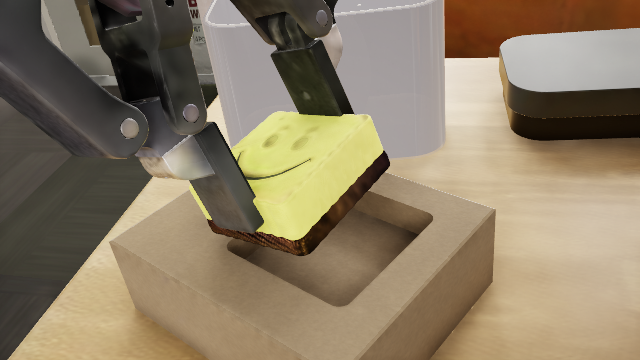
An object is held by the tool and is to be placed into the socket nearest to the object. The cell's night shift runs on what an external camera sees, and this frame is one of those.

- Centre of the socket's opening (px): (329, 231)
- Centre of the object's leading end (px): (300, 198)
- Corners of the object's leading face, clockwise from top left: (208, 232), (294, 151), (395, 162), (307, 259)
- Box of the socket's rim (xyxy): [221, 172, 437, 310]
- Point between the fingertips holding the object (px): (295, 182)
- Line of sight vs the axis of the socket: 52°
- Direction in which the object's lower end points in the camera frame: [0.37, 0.79, 0.49]
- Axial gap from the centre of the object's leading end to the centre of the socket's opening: 12.7 mm
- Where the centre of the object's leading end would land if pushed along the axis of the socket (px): (304, 225)

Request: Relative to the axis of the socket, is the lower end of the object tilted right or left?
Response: Right

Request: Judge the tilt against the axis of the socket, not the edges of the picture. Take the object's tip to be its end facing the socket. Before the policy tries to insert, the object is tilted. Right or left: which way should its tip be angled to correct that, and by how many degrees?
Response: Left, 14 degrees

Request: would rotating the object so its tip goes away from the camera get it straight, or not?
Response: yes

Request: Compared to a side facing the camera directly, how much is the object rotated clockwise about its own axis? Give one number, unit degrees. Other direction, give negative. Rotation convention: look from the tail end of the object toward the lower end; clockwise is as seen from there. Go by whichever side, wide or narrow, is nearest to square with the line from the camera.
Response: -34

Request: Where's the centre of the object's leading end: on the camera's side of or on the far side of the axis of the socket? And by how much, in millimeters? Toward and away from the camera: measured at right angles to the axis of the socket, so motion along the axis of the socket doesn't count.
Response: Far side, 5.9 mm
